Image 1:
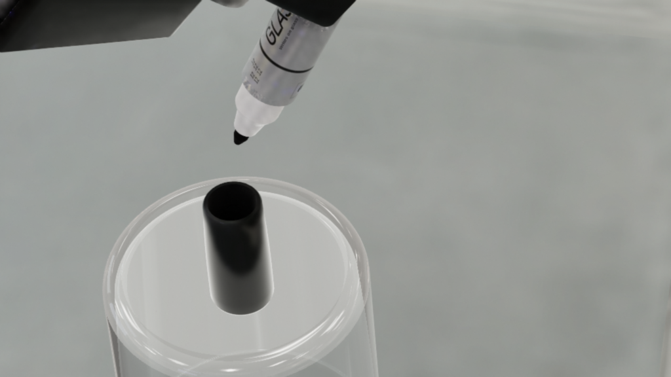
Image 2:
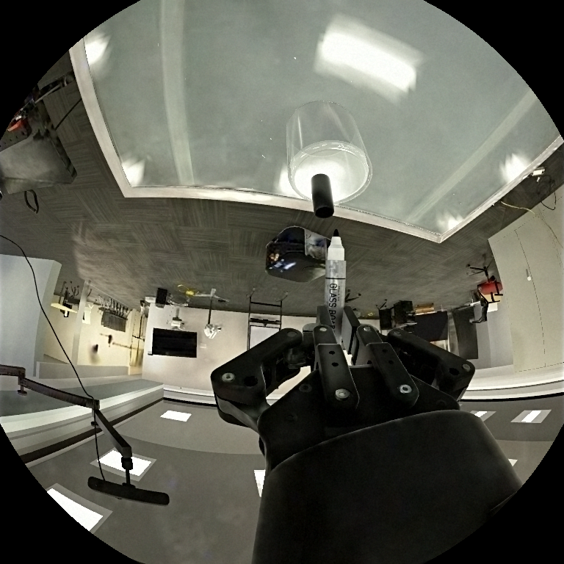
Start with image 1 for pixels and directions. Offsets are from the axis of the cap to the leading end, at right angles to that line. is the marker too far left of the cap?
no

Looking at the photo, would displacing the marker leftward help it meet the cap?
Yes

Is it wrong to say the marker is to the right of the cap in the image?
No

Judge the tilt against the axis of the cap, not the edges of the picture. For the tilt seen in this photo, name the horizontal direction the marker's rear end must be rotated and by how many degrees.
Left, 25°

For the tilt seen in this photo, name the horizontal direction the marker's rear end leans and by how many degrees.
Right, 25°

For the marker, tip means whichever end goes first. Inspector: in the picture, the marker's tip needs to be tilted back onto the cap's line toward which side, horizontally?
Right

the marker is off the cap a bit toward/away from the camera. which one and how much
away, 8.4 mm
